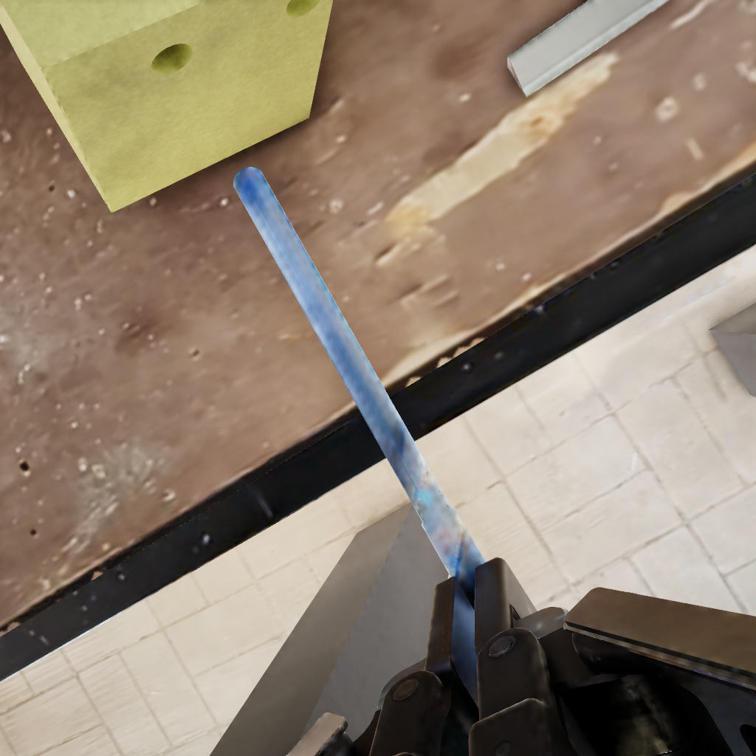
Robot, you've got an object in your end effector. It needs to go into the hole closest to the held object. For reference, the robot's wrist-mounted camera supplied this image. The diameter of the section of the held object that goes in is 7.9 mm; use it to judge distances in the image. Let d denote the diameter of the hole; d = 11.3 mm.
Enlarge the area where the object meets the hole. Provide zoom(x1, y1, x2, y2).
zoom(90, 0, 400, 310)
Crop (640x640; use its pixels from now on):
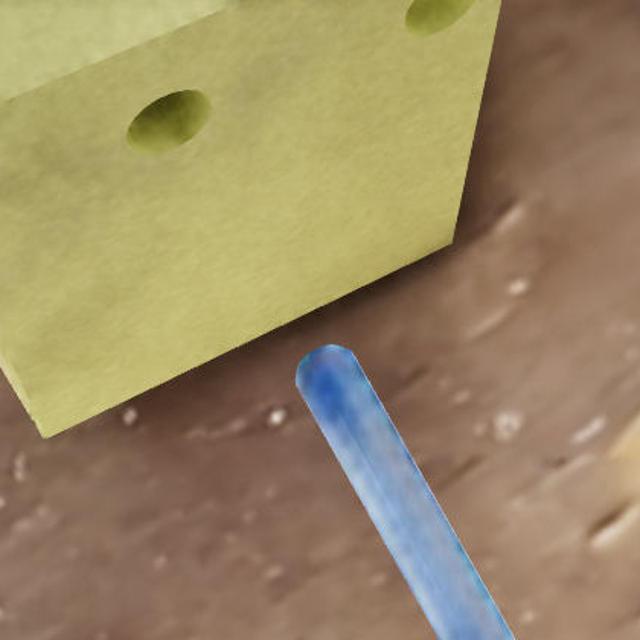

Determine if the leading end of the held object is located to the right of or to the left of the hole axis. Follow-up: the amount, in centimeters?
0.1 cm right

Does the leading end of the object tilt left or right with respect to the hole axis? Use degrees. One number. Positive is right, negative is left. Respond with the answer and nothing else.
2

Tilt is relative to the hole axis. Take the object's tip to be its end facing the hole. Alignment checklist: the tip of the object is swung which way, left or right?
right

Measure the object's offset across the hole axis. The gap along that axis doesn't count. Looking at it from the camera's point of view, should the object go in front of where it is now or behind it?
front

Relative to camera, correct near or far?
Near

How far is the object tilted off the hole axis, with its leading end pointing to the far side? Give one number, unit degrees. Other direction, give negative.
3

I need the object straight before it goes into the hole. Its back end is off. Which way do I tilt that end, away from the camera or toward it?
Away from the camera.
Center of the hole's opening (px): (169, 123)
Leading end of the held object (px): (318, 358)
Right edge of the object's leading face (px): (347, 342)
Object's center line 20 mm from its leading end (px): (397, 499)
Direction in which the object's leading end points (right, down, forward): [-0.49, -0.87, 0.06]
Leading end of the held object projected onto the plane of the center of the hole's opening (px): (183, 133)
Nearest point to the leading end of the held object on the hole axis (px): (307, 353)
